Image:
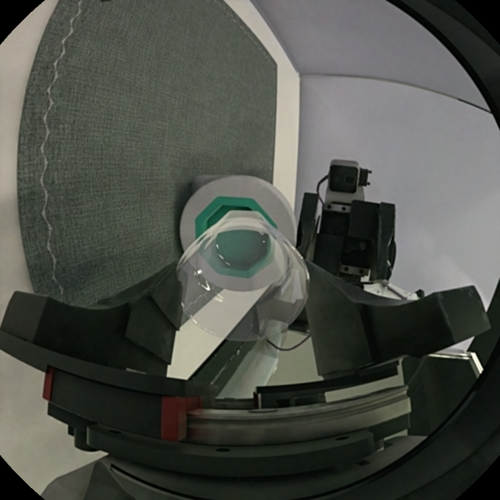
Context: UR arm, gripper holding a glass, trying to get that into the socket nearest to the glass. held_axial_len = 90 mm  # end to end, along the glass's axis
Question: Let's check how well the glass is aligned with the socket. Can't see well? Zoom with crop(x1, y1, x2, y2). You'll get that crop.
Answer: crop(140, 180, 310, 350)
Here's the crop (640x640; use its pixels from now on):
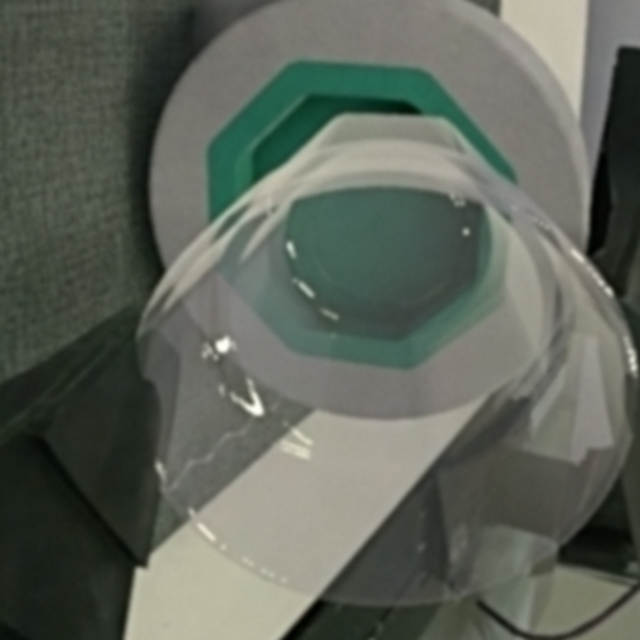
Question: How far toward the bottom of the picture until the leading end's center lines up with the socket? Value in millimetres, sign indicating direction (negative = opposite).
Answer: -0.1
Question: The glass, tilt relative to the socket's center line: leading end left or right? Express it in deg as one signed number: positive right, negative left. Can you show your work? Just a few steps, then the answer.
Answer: Leading end at (388, 233)
50 mm back along its center line: (386, 318)
If it were straight, that would be at (331, 314)
The difference has a component of 53.5 px right
At about 4.79 px/mm, that's 53.5 / 4.79 = 11.2 mm
Its back end leans asin(11.2 / 50) = 13° that way, so its leading end points left
Final answer: -13
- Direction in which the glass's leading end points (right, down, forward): [-0.02, -0.37, 0.93]
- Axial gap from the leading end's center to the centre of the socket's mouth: 6.8 mm
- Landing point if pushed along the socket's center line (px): (394, 225)
